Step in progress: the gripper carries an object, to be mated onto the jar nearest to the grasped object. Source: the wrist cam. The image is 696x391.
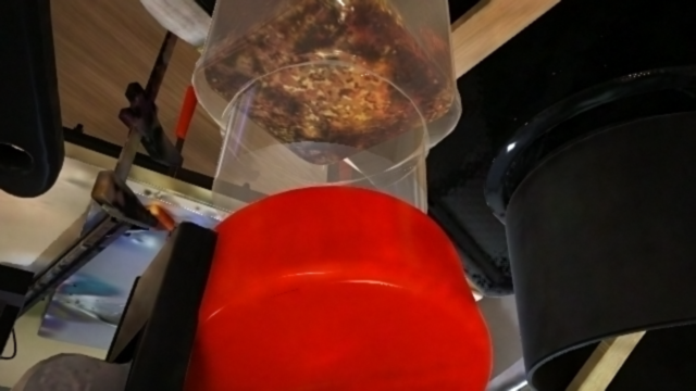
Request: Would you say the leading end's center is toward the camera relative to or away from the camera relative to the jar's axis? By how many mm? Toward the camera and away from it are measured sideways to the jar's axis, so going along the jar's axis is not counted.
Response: toward, 5 mm
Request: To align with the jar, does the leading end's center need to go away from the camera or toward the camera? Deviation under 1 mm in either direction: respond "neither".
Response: away
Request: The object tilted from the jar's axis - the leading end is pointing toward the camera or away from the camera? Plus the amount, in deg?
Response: away, 24.7 degrees
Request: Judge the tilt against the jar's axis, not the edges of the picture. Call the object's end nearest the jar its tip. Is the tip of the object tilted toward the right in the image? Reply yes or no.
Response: no
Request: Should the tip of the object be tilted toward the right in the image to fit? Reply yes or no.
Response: yes
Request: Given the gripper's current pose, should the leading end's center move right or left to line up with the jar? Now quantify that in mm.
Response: left, 3 mm
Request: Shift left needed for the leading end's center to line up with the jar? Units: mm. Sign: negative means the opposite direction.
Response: +3
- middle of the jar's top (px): [319, 210]
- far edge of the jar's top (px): [316, 258]
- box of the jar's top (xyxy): [212, 142, 427, 258]
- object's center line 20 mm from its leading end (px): [334, 386]
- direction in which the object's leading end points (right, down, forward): [-0.12, -0.53, 0.84]
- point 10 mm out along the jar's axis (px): [316, 247]
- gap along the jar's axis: 25 mm
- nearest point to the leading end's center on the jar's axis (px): [311, 311]
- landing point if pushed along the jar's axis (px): [332, 200]
